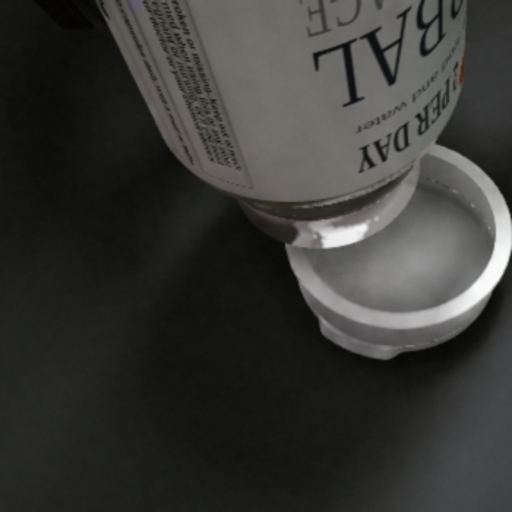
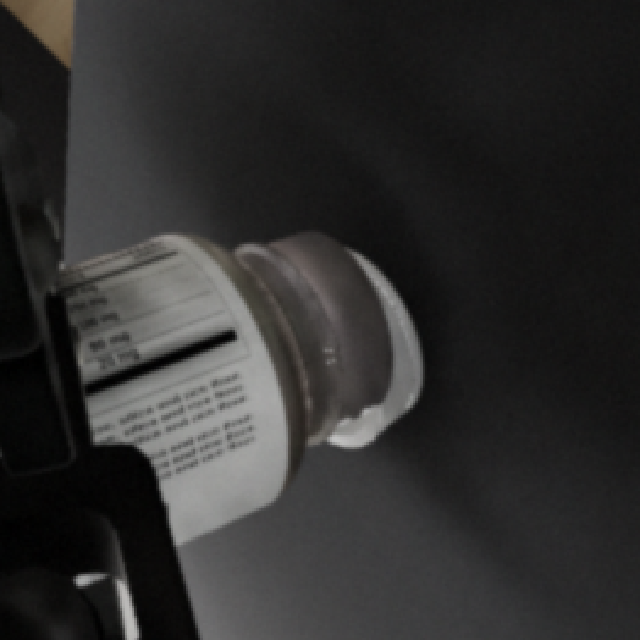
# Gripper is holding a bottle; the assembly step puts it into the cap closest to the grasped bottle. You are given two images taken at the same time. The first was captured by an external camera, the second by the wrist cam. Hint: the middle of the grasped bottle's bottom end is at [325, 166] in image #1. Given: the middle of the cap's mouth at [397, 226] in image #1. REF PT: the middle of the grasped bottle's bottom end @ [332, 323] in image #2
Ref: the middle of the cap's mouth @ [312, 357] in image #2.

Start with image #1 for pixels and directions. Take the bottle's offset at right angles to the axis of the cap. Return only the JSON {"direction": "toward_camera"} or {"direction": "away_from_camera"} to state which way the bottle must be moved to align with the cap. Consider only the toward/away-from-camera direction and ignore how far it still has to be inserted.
{"direction": "toward_camera"}
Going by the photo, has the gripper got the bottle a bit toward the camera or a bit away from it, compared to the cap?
A bit away from the camera, 12.1 mm.
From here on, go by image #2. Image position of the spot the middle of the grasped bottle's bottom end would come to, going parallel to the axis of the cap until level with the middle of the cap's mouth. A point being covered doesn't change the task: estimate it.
[342, 318]
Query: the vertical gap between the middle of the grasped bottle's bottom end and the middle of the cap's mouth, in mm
2.4
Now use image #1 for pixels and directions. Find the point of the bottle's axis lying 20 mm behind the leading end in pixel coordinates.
[310, 97]
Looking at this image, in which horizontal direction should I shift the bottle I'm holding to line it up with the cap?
To the right.
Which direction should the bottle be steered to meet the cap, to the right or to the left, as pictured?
It should be steered to the right.
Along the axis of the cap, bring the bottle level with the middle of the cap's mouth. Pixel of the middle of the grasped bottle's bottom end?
[325, 174]
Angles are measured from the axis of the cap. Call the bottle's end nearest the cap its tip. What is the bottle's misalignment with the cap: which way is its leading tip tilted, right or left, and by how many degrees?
Right, 5 degrees
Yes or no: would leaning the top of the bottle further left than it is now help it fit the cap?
no
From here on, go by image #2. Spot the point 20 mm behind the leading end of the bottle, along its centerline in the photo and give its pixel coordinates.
[241, 359]
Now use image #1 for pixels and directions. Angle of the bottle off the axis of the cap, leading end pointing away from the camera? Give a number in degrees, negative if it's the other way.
2
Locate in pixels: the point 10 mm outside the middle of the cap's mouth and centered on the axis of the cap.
[398, 194]
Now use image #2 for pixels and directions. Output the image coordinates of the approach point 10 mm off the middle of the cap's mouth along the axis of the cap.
[273, 378]
